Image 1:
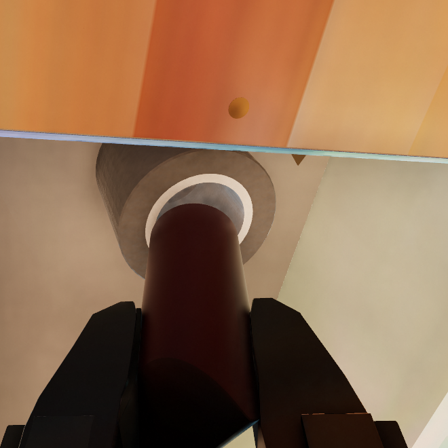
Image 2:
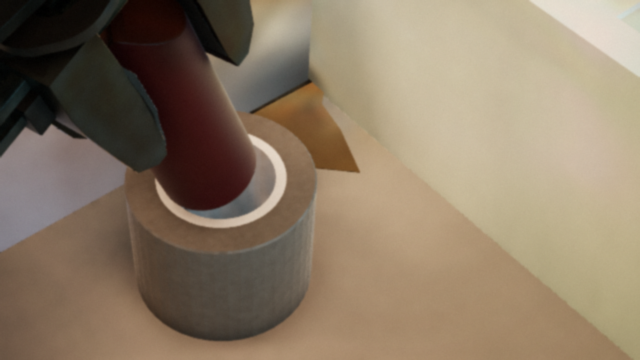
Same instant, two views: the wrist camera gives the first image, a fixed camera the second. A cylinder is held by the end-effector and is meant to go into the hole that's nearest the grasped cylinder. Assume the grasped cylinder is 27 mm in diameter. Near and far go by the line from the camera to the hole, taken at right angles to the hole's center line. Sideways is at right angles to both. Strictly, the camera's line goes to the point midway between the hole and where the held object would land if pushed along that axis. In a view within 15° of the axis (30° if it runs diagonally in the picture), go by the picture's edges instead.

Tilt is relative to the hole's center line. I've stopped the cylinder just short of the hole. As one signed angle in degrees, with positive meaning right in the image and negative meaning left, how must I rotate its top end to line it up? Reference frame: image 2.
16°
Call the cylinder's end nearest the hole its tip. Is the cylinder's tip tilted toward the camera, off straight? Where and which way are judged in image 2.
No.
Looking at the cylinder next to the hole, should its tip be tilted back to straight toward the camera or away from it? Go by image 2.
Its tip should be tilted back toward the camera.
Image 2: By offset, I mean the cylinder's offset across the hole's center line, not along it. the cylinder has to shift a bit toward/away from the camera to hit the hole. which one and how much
away, 3.6 mm
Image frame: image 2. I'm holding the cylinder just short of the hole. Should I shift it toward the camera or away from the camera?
I should shift it away from the camera.
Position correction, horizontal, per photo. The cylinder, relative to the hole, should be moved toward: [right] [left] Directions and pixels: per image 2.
Right
